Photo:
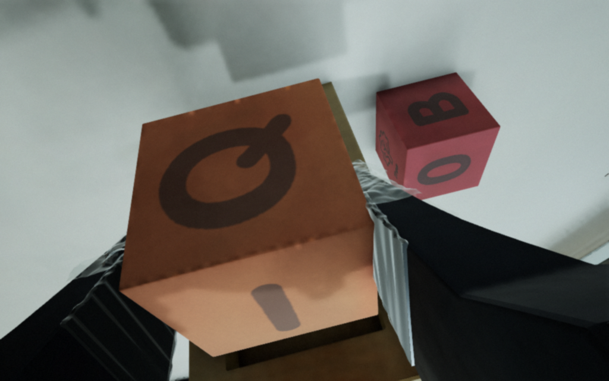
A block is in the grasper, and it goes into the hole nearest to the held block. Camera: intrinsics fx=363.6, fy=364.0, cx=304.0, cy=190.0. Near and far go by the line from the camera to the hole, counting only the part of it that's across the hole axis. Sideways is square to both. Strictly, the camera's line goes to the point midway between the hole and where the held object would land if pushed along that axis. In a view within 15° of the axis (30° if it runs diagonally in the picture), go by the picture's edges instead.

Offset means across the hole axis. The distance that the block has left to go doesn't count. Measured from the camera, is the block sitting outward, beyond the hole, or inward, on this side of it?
Inward
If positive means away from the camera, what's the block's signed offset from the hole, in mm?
-2.6 mm
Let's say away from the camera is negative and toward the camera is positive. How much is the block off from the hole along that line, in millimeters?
+2.6 mm
